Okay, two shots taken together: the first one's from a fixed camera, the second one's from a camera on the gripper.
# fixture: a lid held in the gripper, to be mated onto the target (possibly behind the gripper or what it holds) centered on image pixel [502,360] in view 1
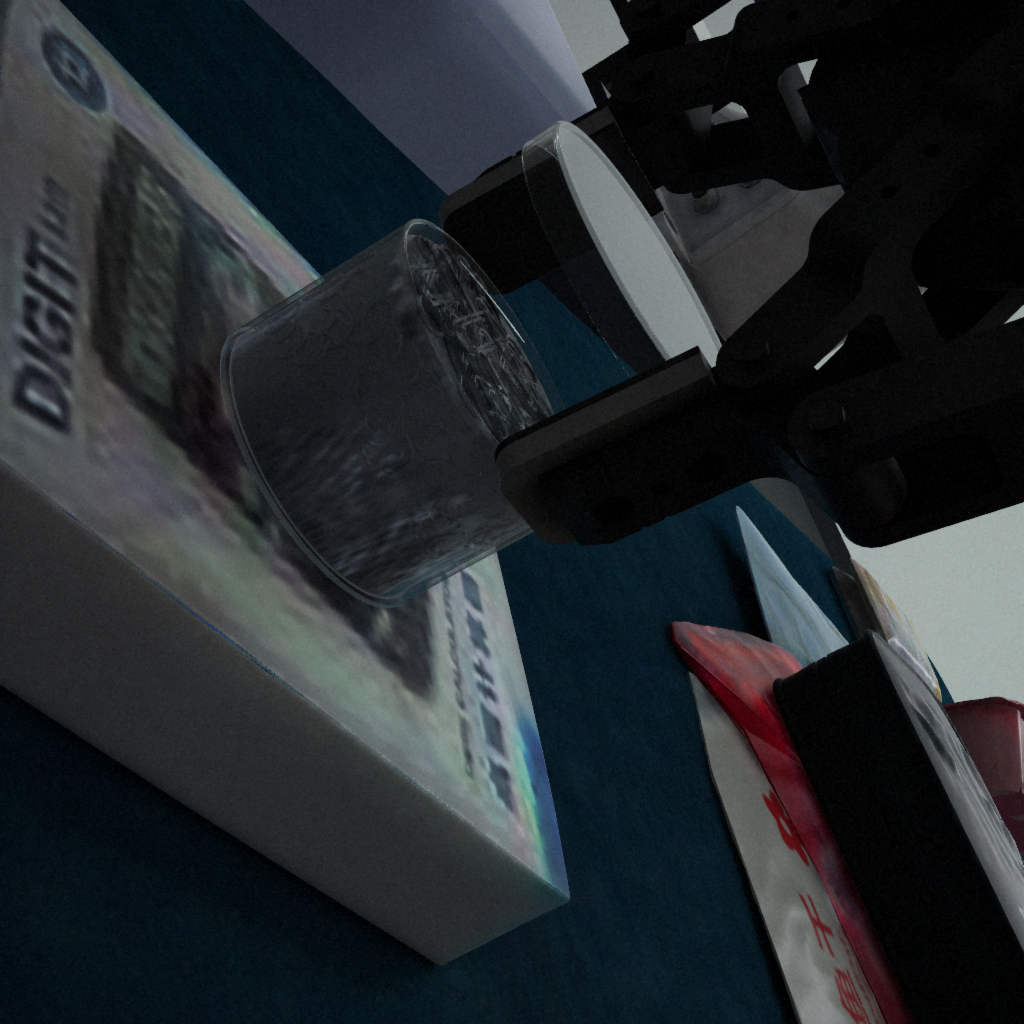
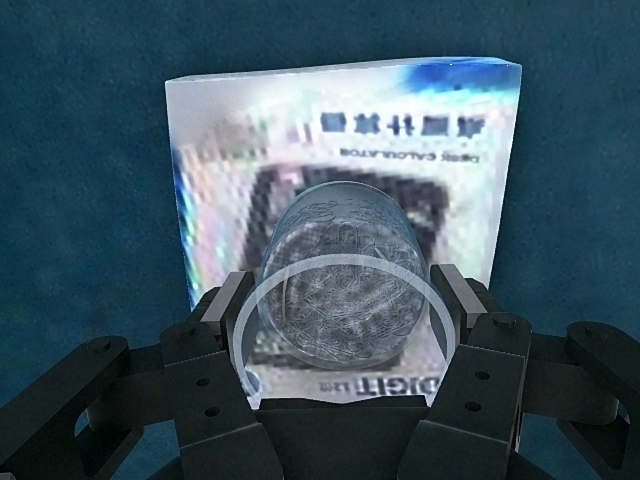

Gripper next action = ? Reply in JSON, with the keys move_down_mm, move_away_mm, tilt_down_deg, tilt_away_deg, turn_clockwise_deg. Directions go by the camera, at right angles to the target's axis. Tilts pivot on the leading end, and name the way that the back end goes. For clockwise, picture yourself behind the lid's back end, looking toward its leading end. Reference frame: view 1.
{"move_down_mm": -0.1, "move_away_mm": -0.3, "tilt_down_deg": 1, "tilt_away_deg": 1, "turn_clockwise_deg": 0}
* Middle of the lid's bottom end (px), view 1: (618, 293)
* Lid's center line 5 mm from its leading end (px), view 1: (643, 278)
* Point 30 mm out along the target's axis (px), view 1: (650, 274)
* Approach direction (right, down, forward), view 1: [-0.84, 0.46, 0.29]
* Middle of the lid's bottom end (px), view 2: (343, 339)
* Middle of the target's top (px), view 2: (343, 298)
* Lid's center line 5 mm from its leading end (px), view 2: (343, 351)
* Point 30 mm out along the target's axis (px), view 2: (343, 354)
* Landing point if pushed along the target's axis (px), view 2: (342, 298)
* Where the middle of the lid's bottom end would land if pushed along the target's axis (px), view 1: (502, 361)

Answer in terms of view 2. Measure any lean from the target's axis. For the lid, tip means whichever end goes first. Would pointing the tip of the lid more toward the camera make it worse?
Yes
